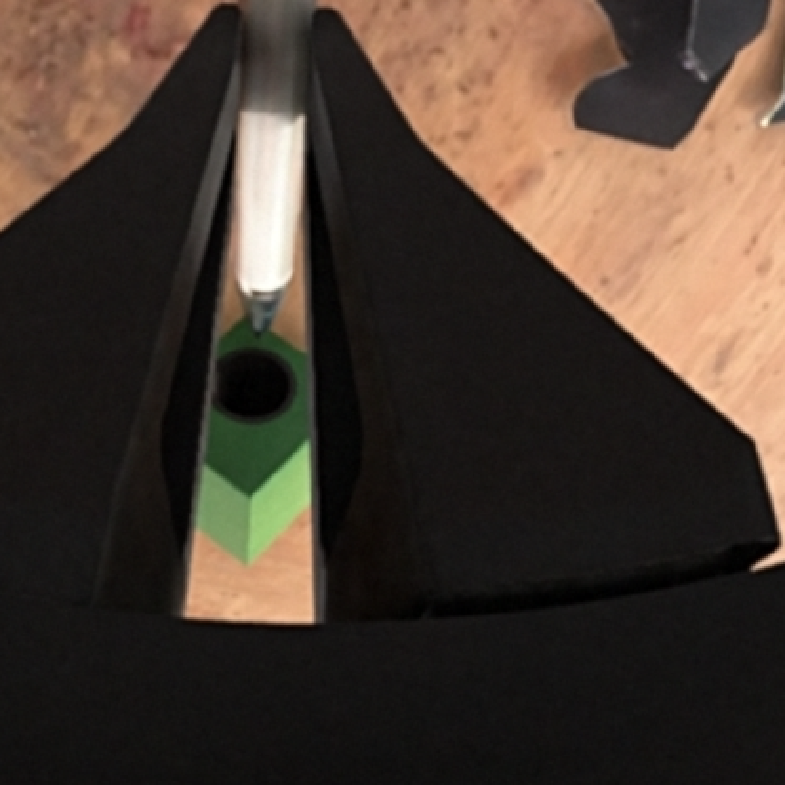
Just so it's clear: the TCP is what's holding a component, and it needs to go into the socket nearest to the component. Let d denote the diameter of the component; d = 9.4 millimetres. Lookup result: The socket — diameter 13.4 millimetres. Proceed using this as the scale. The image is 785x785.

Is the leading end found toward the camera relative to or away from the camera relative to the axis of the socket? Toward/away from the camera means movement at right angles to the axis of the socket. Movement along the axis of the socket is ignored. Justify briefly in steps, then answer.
Leading end at (258, 339), socket at (251, 385)
Gap along the axis ≈ 4.4 mm
Pushed straight in, it lands at (258, 350)
Its miss has a component of 35.4 px away from the camera
Scale that way ≈ 4.73 px/mm
Offset = 35.4 / 4.73 = 7.5 mm
Answer: Away
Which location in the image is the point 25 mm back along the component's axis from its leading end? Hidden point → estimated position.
(262, 266)
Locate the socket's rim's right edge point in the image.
(290, 386)
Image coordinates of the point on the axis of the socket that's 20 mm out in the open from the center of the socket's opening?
(253, 334)
